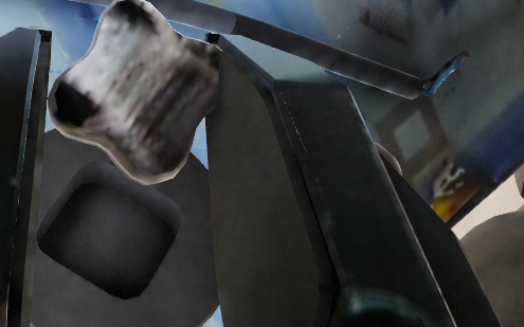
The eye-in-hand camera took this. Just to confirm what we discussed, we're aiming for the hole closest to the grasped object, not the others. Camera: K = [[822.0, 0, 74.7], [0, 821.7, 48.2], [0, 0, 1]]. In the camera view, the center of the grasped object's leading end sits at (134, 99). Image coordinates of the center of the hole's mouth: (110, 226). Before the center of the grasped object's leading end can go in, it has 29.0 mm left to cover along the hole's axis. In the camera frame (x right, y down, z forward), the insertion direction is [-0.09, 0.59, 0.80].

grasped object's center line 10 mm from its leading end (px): (142, 87)
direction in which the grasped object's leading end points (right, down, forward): [-0.03, 0.20, 0.98]
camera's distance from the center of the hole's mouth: 13.2 cm
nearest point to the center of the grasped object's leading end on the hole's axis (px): (137, 131)
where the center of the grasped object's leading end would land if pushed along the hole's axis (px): (108, 197)

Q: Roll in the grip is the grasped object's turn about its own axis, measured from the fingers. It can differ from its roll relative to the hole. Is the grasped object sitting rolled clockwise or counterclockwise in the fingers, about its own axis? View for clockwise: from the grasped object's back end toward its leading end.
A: clockwise

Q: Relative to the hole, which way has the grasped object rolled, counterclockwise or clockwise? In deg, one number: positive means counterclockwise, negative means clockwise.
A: -1

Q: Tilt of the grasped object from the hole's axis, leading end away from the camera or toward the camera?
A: away

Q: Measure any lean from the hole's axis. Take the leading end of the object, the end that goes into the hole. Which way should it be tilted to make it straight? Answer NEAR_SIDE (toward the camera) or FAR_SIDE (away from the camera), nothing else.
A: NEAR_SIDE

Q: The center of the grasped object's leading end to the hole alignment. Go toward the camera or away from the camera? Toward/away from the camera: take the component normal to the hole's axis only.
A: toward
